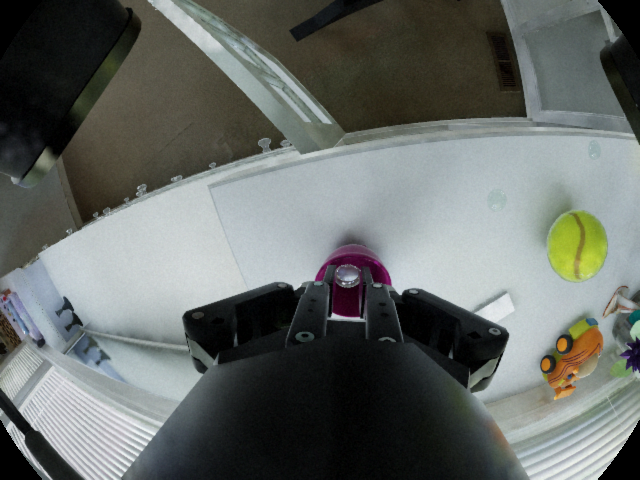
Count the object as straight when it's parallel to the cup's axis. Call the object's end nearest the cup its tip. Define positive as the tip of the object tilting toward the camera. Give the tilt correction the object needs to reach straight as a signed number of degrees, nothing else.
-8
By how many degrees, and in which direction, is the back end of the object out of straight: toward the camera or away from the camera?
8°, away from the camera
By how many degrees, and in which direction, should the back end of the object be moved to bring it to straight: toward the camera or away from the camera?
8°, toward the camera
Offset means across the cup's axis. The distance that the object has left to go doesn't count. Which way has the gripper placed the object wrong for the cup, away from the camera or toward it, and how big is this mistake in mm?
Toward the camera, 16.6 mm.
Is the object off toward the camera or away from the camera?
toward the camera
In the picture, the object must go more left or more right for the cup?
More right
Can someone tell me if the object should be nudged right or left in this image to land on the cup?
It should be nudged right.
